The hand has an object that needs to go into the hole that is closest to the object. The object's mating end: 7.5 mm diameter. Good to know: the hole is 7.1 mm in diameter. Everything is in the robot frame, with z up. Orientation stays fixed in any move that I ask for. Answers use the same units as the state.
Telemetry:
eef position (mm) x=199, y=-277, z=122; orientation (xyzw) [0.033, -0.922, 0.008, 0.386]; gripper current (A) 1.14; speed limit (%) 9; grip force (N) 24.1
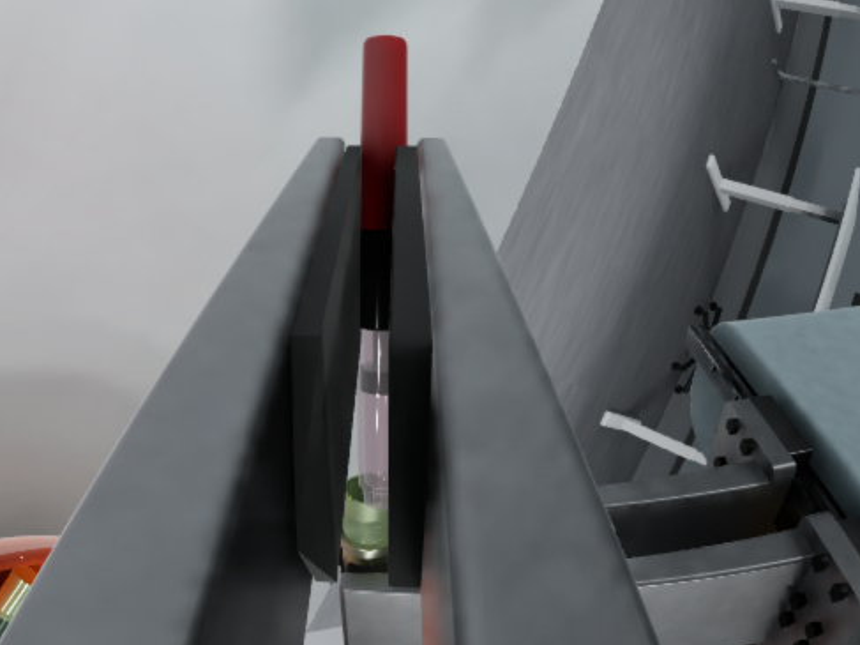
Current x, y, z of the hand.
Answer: x=199, y=-277, z=122
